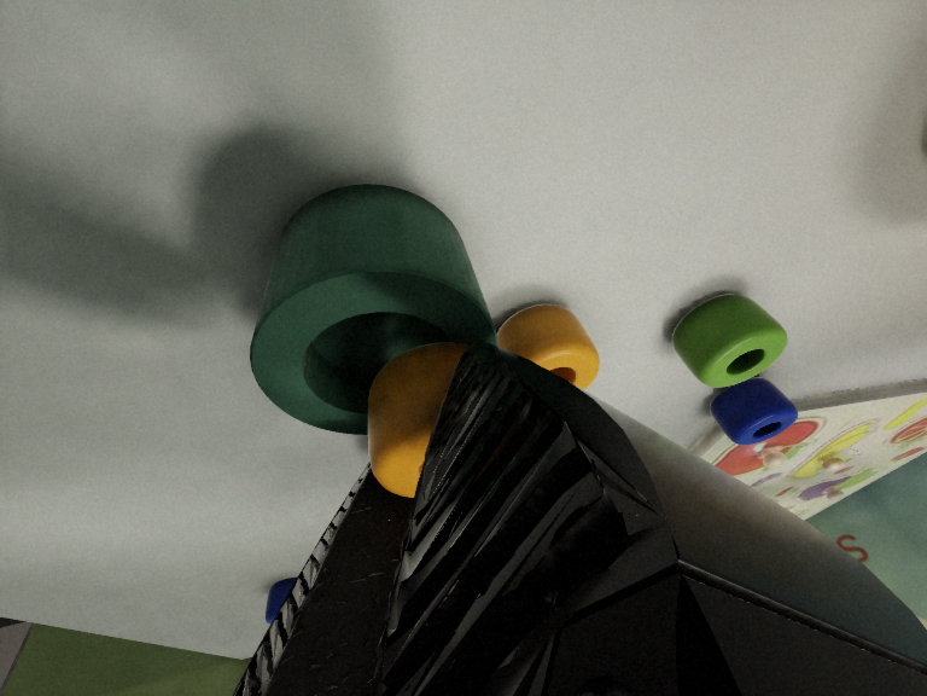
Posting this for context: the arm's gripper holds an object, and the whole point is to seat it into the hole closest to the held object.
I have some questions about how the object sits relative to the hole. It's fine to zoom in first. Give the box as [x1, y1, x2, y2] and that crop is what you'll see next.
[240, 130, 610, 500]
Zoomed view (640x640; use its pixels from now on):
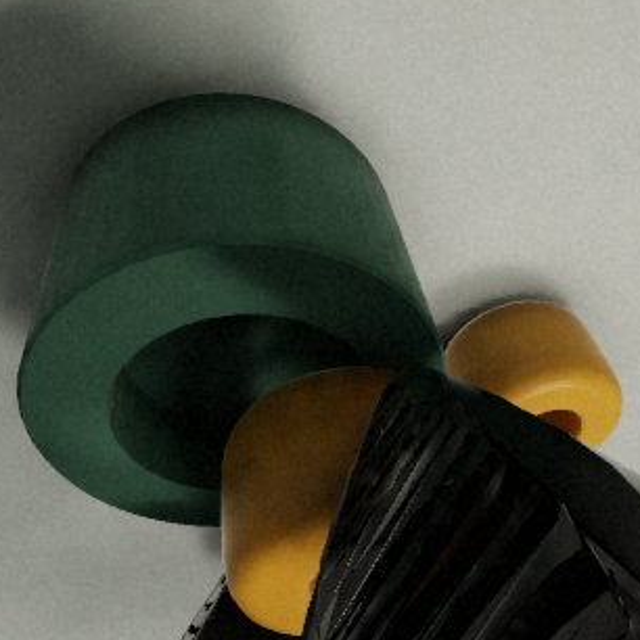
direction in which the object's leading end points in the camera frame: [-0.18, -0.72, 0.67]
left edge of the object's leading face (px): (228, 453)
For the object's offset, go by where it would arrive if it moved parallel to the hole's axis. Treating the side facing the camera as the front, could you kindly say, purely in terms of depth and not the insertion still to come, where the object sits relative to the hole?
Behind it
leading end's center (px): (340, 438)
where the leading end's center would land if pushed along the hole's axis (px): (340, 436)
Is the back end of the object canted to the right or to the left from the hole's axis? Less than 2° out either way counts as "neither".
neither
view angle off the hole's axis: 48°
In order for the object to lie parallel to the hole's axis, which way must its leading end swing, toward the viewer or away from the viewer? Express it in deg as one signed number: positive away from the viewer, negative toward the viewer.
+1
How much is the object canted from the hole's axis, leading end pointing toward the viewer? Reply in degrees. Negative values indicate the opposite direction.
+1
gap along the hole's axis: 0.0002 m
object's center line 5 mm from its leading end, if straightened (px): (346, 471)
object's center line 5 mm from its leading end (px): (346, 472)
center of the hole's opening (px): (248, 414)
